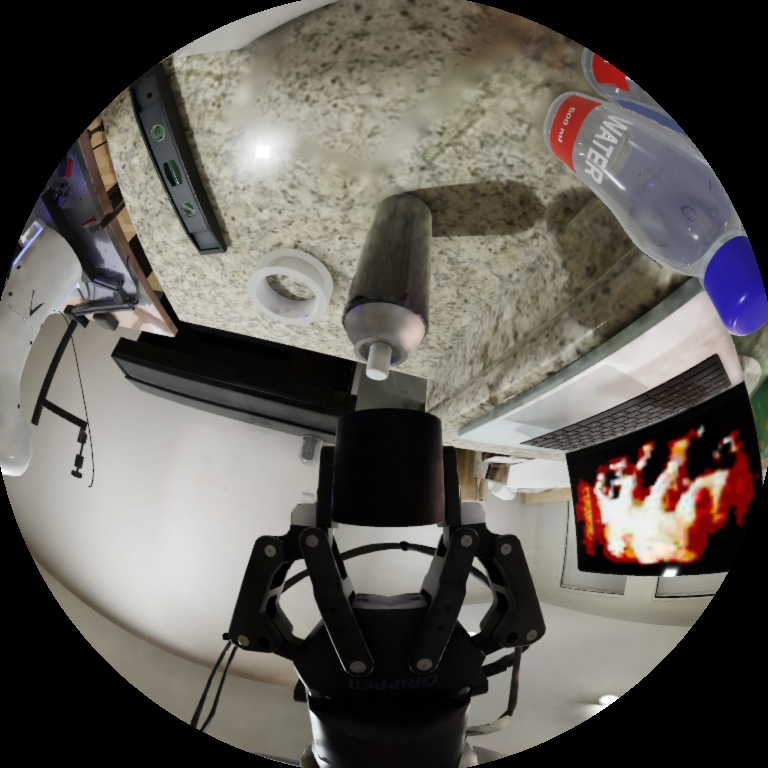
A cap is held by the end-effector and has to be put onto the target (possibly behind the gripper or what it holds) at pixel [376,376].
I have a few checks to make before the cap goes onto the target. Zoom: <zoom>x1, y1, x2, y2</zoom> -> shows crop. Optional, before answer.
<zoom>290, 360, 460, 530</zoom>
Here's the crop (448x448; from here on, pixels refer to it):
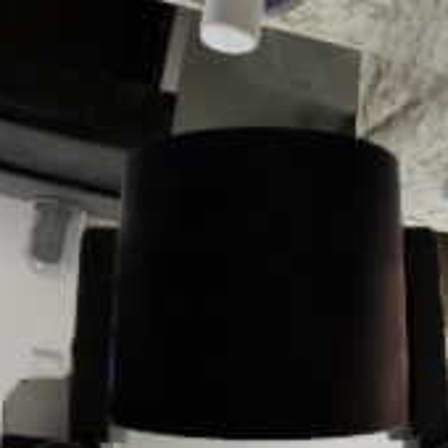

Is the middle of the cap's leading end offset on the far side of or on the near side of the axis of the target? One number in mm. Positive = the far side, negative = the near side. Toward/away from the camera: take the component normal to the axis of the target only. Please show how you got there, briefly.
Leading end at (260, 171), target at (228, 42)
Gap along the axis ≈ 25.2 mm
Pushed straight on, it lands at (276, 51)
Its miss has a component of 2.2 px to the far side
Scale that way ≈ 2.21 px/mm
Offset = 2.2 / 2.21 = 1.0 mm
=> +1.0

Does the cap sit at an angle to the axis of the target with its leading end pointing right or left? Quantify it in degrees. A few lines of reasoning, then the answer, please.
Leading end at (260, 171)
30 mm back along its center line: (259, 333)
If it were straight, that would be at (239, 332)
The difference has a component of 19.3 px right
At about 5.68 px/mm, that's 19.3 / 5.68 = 3.4 mm
Its back end leans asin(3.4 / 30) = 7° that way, so its leading end points left
=> Left, 7°
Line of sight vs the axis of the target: 64°
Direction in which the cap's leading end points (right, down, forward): [0.02, -0.91, 0.42]
